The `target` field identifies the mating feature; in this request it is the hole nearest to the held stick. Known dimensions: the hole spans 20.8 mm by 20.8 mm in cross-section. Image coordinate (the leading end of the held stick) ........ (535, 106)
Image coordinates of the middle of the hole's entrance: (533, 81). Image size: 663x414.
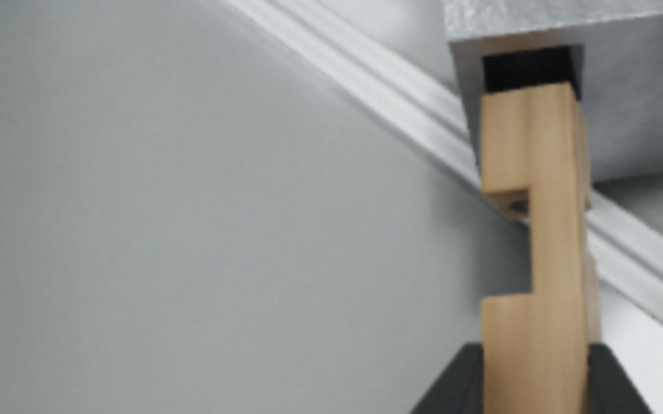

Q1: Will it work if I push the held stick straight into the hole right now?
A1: No. Swing the held stick's tail end 7 deg right and 6 deg to the near side, pivoting on its leading end. Twist it 13 deg clockwise, as seen from its tail end. Shift the held stick 5 mm to the near side. Then push it straight in.
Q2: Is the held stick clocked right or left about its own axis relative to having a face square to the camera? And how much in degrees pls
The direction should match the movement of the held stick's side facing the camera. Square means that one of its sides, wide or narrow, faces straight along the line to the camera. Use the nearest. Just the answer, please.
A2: Left, 13 deg
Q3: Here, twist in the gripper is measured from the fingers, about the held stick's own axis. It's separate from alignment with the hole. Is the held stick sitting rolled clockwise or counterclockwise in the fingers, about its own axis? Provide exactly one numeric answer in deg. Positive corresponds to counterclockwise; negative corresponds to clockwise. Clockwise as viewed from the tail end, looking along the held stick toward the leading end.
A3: +13
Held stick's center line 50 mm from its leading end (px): (545, 355)
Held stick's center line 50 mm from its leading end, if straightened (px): (577, 346)
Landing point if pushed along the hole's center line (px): (533, 95)
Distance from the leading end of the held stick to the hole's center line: 5 mm
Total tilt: 9 deg
